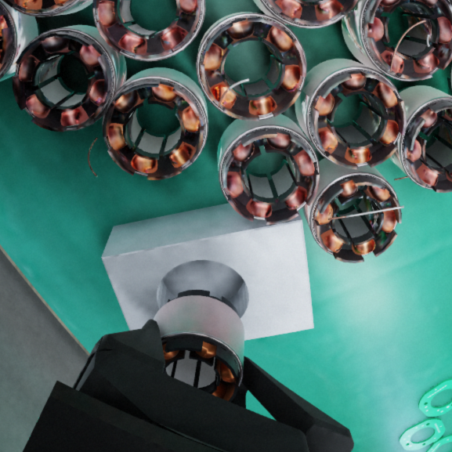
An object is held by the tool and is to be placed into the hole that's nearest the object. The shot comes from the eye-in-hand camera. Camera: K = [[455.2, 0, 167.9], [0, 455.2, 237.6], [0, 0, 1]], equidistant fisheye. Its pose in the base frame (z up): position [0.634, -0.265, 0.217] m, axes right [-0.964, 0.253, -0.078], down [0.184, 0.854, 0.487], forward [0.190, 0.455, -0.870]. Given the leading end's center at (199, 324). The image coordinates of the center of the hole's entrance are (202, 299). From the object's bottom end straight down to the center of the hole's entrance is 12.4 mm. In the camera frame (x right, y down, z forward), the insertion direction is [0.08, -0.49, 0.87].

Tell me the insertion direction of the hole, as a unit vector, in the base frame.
[0.00, 0.00, -1.00]
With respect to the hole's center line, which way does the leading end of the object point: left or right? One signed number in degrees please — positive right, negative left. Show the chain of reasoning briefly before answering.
Leading end at (199, 324)
30 mm back along its center line: (192, 366)
If it were straight, that would be at (197, 367)
The difference has a component of 5.1 px left
At about 2.29 px/mm, that's 5.1 / 2.29 = 2.2 mm
Its tail end leans asin(2.2 / 30) = 4° that way, so its leading end points right
Answer: 4
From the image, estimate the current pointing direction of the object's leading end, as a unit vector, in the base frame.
[-0.06, 0.05, -1.00]
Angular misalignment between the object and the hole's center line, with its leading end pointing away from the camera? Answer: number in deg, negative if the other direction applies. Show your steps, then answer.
If it were straight, the object would be seen about 40° from end-on
It's seen about 38° from end-on
Its tail end leans 40 - 38 = 2° closer to the camera, so its leading end points farther from the camera
Answer: 2
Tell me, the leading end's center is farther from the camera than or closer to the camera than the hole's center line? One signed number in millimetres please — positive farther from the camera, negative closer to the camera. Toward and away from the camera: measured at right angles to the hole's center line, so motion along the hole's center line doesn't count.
6.1
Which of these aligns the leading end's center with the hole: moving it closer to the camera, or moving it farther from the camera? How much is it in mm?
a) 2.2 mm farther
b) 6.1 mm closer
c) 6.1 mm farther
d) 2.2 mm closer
b
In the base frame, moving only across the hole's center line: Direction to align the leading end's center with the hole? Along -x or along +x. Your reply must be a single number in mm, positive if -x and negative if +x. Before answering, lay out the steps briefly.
Move right ≈ 1.3 mm, along [-0.97, 0.24, 0.00]
Move farther from the camera ≈ -6.1 mm, along [0.24, 0.97, 0.00]
x: 1.3 × -0.97 + -6.1 × 0.24 = -2.7 mm
Answer: 2.7
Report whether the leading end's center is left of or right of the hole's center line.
left
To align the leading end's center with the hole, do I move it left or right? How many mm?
right, 1.3 mm
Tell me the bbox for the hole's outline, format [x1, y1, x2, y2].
[156, 260, 248, 333]
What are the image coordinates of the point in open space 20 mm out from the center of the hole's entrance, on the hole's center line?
(202, 324)
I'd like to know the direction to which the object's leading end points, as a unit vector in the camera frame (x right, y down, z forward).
[0.15, -0.46, 0.88]
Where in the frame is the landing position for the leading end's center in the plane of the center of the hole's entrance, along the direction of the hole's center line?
(199, 308)
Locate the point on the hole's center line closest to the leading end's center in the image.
(202, 314)
